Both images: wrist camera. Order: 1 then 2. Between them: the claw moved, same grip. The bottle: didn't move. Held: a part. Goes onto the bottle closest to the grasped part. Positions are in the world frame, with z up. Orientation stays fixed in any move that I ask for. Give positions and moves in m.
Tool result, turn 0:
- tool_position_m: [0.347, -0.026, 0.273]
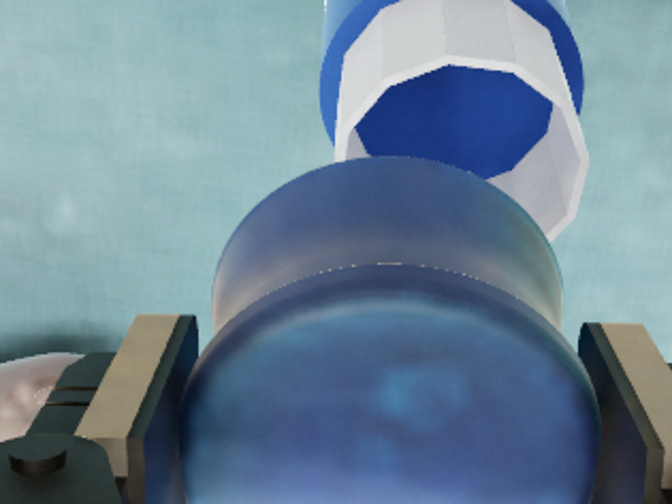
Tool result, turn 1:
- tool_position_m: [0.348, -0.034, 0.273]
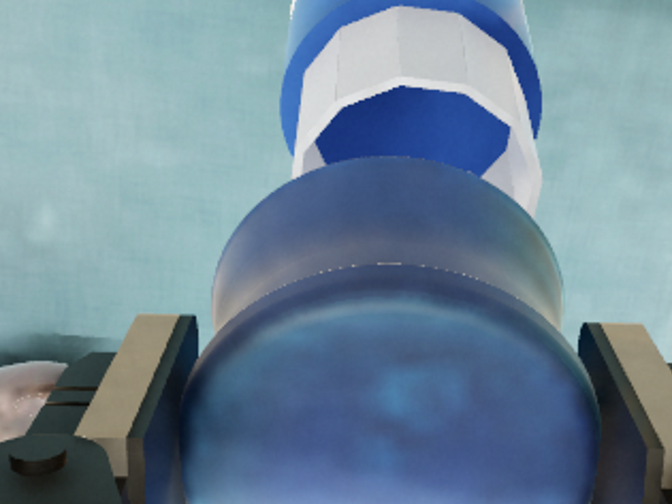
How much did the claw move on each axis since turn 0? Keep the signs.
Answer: [0.001, -0.008, 0.000]
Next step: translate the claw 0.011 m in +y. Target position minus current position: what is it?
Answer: [0.000, 0.011, 0.000]
